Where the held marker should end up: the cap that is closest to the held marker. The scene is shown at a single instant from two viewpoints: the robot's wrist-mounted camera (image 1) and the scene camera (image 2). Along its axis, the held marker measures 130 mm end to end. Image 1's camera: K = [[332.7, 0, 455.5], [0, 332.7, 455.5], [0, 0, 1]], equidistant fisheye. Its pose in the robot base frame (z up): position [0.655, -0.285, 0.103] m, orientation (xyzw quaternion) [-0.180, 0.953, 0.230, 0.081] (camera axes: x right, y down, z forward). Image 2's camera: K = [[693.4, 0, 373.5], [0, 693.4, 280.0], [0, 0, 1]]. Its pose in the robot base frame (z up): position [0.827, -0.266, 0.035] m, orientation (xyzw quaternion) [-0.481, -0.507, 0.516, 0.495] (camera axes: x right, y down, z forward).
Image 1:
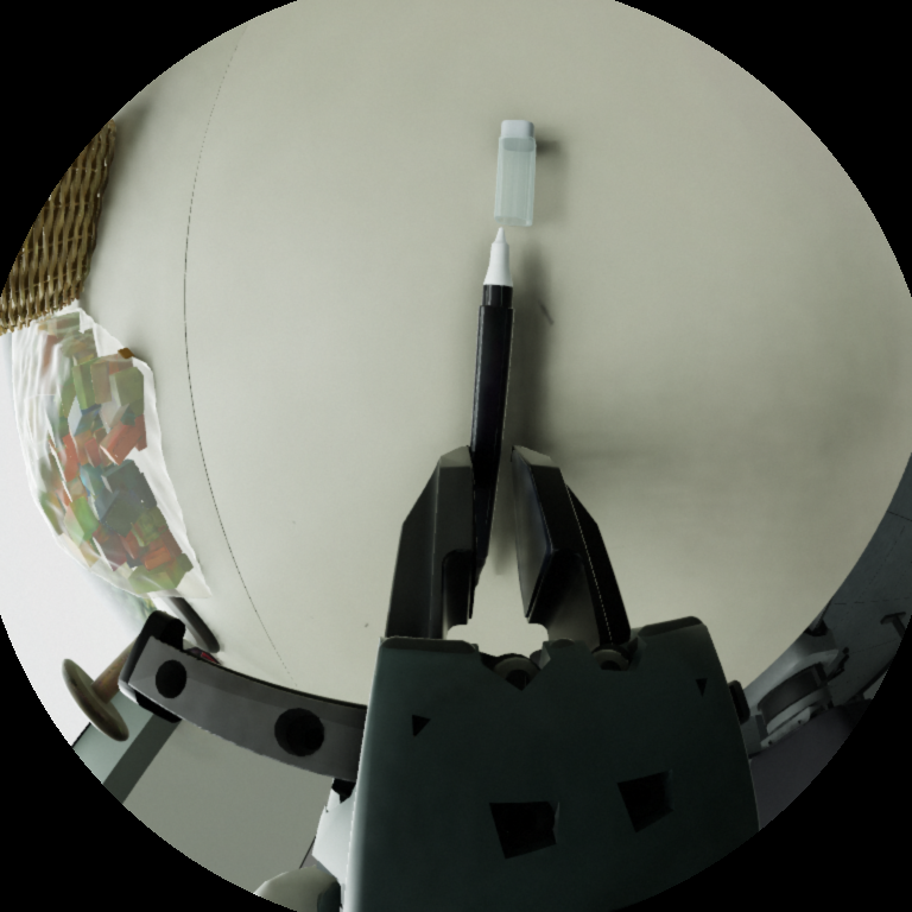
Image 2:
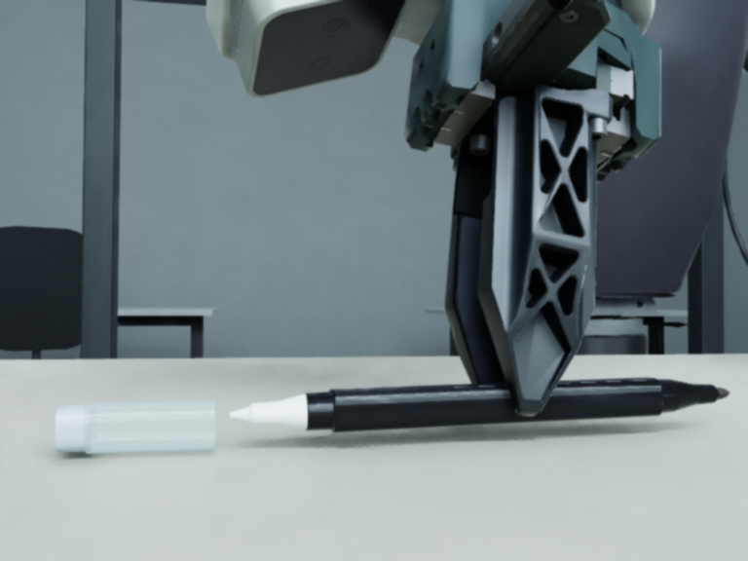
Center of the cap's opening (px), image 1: (513, 221)
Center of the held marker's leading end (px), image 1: (501, 227)
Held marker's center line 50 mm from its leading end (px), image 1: (490, 398)
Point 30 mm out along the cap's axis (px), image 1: (505, 321)
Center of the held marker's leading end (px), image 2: (227, 415)
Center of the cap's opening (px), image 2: (215, 424)
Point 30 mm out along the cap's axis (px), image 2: (346, 421)
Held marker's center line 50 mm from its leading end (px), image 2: (441, 405)
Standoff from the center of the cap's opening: 2.7 mm
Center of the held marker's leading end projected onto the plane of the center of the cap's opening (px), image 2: (215, 415)
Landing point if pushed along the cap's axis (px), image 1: (502, 218)

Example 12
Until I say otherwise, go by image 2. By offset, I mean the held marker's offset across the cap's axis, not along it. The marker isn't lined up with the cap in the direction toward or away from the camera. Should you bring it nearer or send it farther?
Farther

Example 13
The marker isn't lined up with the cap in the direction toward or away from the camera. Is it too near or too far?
Too near

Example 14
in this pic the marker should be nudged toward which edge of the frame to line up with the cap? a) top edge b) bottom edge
b

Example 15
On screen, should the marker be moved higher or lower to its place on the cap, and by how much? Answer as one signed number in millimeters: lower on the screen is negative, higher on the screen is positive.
-2.0 mm

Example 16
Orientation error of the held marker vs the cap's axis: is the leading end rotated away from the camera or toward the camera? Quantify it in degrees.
Toward, 1°

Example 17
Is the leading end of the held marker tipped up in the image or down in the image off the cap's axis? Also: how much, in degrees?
Down, 1°

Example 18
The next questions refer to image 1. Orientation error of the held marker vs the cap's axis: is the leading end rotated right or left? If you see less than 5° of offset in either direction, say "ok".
ok

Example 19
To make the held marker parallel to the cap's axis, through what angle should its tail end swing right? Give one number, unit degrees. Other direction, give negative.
-1
